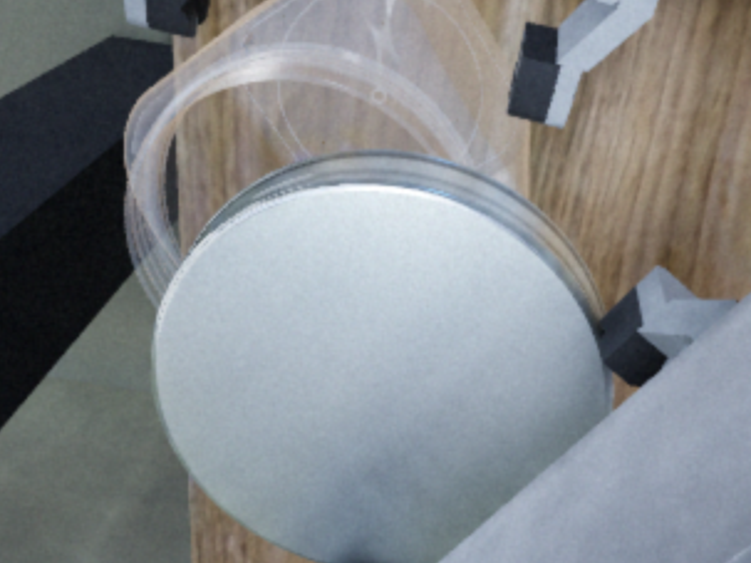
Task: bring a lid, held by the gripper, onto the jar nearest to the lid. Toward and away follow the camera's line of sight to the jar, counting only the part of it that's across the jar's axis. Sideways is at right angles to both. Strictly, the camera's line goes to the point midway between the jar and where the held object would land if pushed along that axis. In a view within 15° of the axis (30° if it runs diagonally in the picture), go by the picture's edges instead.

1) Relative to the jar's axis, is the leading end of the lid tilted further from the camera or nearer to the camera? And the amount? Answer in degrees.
1° further
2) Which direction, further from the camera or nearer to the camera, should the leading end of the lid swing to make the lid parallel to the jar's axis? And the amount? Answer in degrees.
1° nearer
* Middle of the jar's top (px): (299, 251)
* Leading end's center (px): (392, 363)
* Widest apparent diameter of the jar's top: 361 px
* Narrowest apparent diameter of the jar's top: 307 px
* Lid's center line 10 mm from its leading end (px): (385, 390)
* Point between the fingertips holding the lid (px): (499, 456)
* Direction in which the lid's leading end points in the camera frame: [0.02, -0.52, 0.85]
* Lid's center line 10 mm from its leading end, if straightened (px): (385, 391)
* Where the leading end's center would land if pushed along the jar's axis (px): (411, 284)
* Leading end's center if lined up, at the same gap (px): (261, 326)
